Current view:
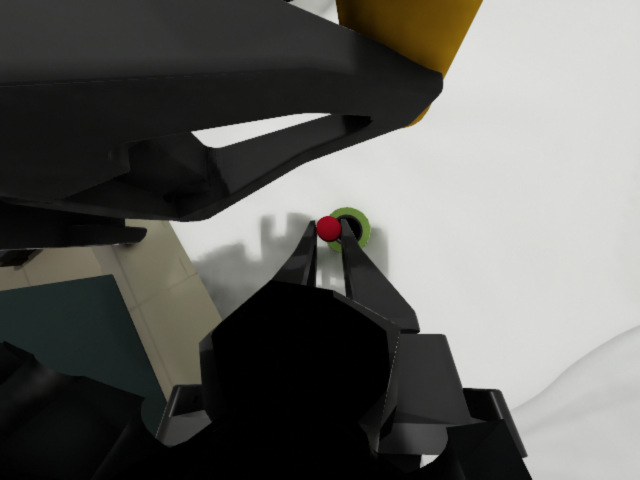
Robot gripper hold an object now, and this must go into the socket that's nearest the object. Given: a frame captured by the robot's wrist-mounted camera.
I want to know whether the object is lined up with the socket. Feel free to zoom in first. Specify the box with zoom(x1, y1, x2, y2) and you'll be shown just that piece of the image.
zoom(280, 180, 380, 280)
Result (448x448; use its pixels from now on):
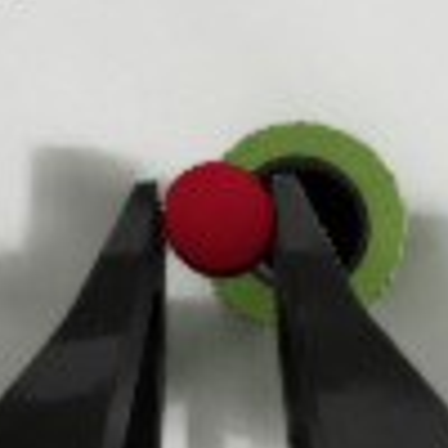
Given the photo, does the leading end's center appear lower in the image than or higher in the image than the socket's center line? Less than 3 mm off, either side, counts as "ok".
ok
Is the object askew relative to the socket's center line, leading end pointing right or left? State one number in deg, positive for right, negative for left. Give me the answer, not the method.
-14
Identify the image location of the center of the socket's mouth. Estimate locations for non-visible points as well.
(296, 226)
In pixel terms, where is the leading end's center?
(218, 222)
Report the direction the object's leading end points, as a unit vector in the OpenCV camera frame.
[-0.02, -0.04, 1.00]
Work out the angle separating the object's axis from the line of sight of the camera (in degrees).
4
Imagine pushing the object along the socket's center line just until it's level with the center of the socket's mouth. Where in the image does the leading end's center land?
(233, 225)
